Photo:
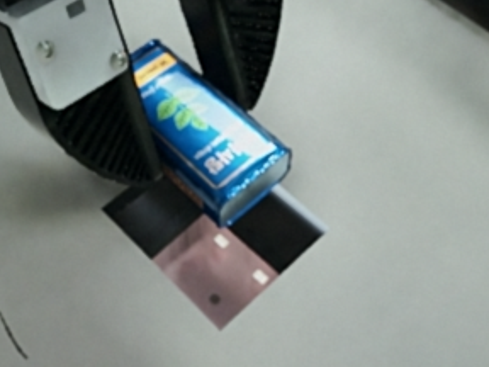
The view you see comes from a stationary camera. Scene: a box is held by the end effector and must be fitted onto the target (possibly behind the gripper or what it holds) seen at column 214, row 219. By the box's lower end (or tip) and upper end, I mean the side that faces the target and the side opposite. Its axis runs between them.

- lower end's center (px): [188, 142]
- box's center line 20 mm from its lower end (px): [186, 113]
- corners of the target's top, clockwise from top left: [98, 209], [209, 124], [331, 228], [220, 332]
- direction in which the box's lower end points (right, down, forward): [-0.03, 0.62, 0.78]
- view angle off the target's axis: 29°
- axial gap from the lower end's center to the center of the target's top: 13 mm
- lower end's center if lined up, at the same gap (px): [214, 202]
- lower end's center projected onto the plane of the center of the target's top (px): [189, 160]

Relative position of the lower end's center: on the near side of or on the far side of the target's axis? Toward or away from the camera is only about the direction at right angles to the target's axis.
far side

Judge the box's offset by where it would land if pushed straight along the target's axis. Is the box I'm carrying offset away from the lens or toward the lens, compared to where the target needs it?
It's offset away from the lens.

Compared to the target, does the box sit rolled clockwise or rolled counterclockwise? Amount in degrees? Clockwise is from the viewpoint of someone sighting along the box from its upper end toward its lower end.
0°
